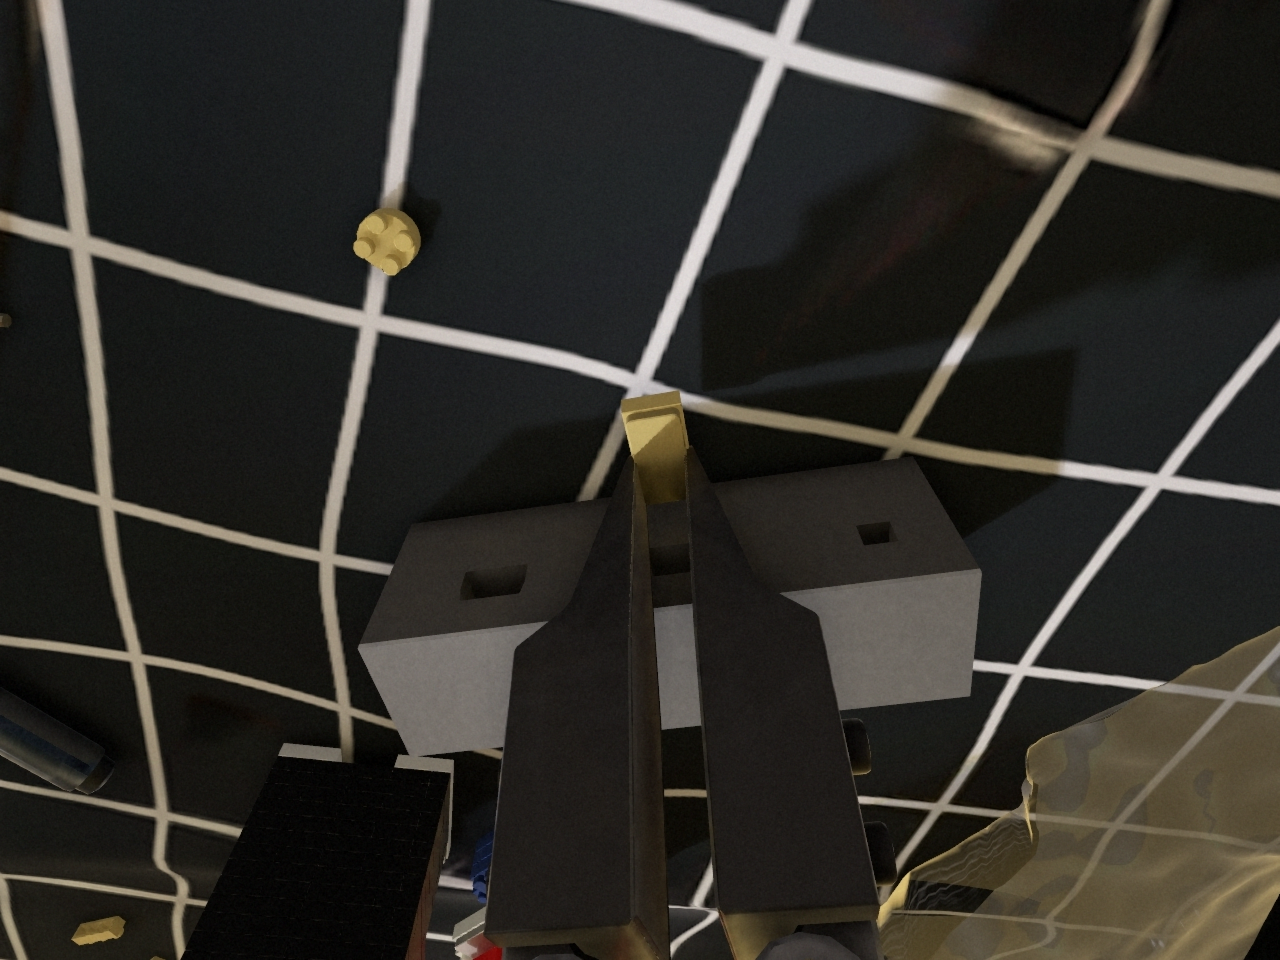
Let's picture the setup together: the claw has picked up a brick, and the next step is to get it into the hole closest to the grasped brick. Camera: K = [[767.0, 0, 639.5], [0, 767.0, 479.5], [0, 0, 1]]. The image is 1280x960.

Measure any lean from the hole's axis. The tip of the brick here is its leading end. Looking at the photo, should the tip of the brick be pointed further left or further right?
It should be pointed further left.
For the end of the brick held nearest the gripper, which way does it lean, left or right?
left
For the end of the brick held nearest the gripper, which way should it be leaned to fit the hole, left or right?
right
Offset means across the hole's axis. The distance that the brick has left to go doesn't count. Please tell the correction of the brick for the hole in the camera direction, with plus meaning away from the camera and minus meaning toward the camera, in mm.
-3 mm
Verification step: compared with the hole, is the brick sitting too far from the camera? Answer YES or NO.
YES
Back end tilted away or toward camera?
toward
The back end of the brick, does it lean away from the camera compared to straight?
No
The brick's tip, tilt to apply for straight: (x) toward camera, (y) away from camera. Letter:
x
